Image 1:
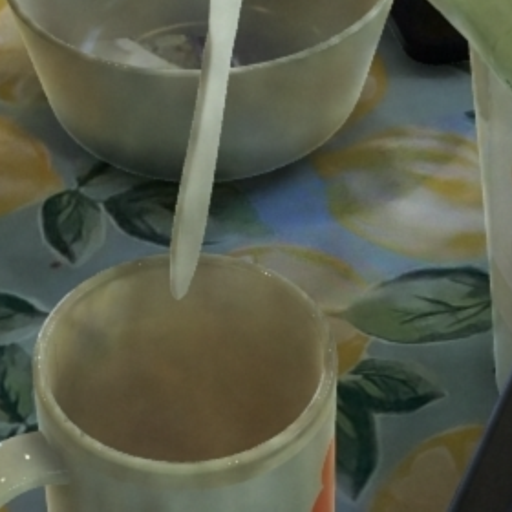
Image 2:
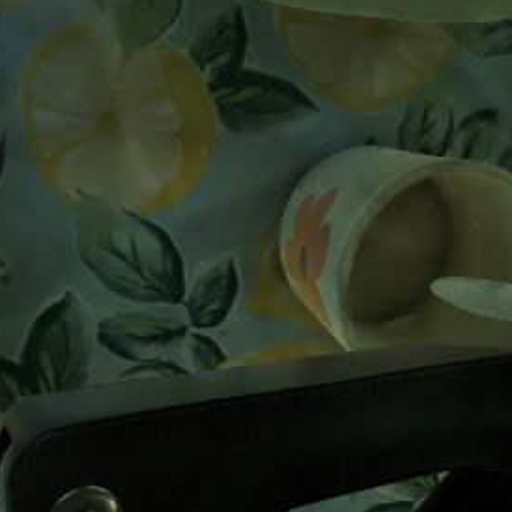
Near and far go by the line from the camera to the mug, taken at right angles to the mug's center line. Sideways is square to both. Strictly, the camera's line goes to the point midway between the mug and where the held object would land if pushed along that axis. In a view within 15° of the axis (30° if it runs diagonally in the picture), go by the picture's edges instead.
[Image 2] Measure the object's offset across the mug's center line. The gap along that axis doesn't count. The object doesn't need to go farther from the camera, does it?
Yes, it does.
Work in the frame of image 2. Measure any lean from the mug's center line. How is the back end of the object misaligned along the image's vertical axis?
Tilted up
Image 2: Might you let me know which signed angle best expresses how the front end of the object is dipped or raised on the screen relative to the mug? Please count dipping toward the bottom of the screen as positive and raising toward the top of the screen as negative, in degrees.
+9°
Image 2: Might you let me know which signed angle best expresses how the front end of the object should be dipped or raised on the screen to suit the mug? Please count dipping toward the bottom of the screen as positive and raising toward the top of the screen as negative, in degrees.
-9°
